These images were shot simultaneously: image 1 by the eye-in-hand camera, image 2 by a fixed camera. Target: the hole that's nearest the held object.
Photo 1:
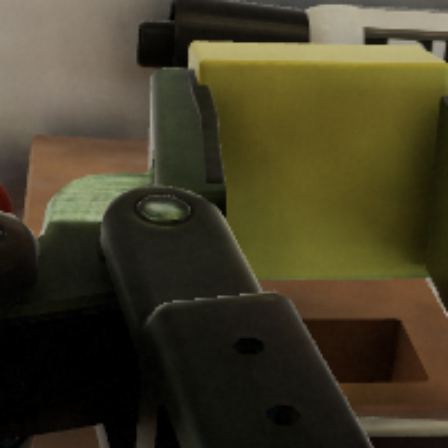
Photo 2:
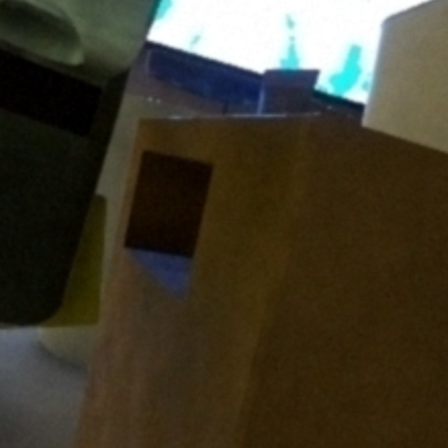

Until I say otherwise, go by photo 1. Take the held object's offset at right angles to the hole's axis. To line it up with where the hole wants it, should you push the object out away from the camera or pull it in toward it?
Pull in

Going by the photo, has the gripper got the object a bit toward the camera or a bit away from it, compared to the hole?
A bit away from the camera, 5.7 mm.

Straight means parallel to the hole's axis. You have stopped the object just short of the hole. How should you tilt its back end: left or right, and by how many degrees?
Right, 2°

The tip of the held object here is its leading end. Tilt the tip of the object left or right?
Left

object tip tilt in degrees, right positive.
2

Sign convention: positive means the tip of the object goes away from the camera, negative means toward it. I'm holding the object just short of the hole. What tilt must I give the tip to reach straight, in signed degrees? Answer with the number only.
7

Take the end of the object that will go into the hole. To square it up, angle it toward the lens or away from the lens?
Away from the lens

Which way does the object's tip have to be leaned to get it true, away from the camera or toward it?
Away
